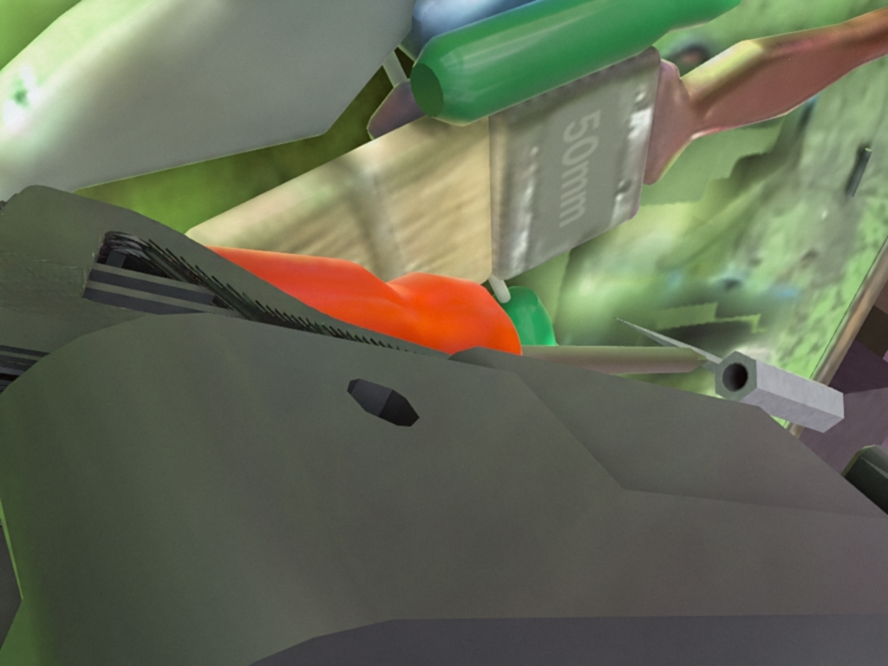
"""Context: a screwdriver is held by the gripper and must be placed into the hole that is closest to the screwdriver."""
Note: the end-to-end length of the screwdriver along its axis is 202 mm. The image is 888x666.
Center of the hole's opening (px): [735, 376]
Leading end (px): [703, 359]
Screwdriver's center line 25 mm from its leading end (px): [655, 360]
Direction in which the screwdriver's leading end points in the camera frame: [0.64, 0.01, 0.77]
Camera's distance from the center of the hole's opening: 27.1 cm
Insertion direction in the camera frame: [0.73, 0.22, 0.65]
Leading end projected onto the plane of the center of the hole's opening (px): [728, 368]

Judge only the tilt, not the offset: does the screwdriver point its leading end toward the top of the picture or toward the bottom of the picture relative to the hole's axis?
Up

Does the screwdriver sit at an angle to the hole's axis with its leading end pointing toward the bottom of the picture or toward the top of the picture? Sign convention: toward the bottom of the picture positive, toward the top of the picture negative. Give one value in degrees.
-9.0

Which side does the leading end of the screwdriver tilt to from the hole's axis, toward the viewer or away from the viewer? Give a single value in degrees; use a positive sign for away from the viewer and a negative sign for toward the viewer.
11.8

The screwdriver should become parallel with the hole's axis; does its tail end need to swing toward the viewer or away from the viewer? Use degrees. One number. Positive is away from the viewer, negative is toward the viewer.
11.8

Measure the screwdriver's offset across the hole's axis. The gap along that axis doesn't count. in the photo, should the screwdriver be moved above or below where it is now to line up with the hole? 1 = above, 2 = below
2

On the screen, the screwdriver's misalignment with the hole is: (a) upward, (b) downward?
(a) upward

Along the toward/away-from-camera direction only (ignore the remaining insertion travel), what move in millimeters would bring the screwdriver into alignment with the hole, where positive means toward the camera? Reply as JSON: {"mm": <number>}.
{"mm": 2.9}

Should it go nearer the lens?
Yes
